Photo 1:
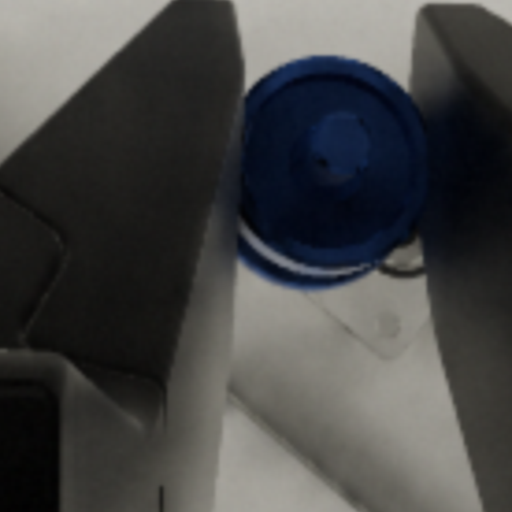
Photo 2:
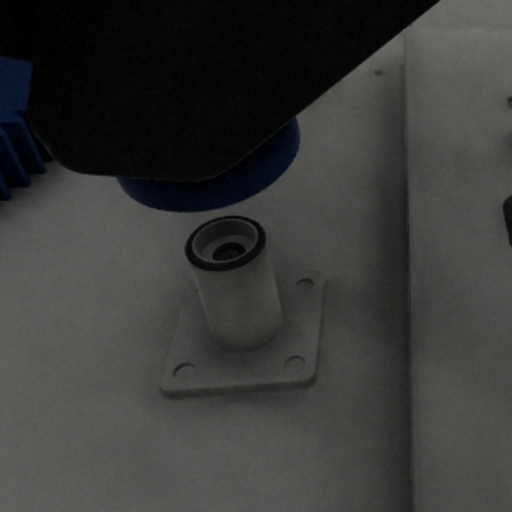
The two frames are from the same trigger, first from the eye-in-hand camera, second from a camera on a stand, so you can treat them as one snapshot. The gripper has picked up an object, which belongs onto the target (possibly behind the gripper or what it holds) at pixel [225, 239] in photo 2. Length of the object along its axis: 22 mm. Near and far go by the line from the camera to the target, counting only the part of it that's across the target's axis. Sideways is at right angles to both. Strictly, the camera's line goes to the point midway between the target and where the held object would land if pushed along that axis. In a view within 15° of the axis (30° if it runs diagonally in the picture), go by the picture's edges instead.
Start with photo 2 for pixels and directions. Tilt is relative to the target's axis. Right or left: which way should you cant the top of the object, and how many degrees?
Right, 5 degrees
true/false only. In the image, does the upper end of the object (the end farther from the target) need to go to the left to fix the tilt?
false
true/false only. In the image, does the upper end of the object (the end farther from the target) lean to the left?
true
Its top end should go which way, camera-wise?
Away from the camera.
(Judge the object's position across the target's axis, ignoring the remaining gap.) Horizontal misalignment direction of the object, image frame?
right
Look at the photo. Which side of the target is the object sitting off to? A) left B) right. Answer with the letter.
B
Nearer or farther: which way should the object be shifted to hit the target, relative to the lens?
Farther
